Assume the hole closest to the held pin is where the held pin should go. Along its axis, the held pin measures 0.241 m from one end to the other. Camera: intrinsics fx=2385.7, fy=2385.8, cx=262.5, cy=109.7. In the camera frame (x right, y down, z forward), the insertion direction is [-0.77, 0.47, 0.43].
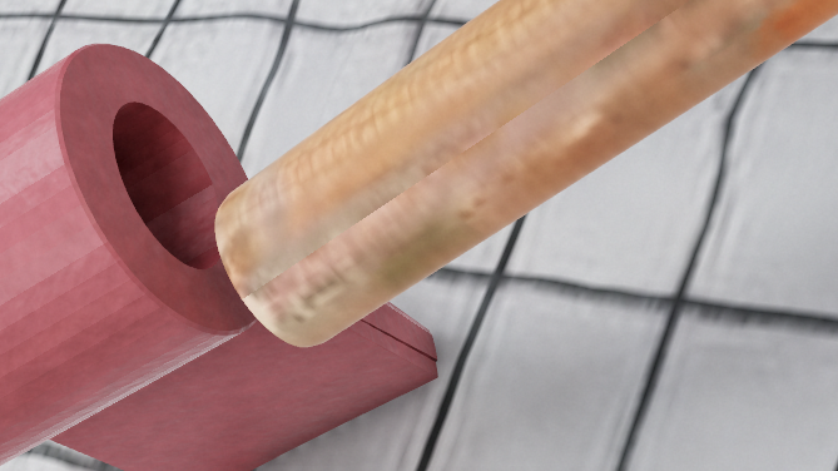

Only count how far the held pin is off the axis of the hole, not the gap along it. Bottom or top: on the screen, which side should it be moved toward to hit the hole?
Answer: top
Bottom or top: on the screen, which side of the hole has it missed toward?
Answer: bottom
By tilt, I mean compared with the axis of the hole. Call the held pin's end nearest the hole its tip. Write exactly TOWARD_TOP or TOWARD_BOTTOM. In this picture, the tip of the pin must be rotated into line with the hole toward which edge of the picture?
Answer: TOWARD_TOP
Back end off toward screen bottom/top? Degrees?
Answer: Toward screen top, 4°
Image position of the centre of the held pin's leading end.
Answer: [266, 275]
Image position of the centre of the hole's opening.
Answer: [169, 184]
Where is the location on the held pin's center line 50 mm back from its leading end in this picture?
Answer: [530, 96]
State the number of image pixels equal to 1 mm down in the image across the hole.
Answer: 6.6
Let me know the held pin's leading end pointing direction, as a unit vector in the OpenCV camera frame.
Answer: [-0.73, 0.53, 0.43]
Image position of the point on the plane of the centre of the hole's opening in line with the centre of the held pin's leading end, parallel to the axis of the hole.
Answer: [223, 299]
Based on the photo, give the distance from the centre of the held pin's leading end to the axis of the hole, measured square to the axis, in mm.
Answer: 19 mm
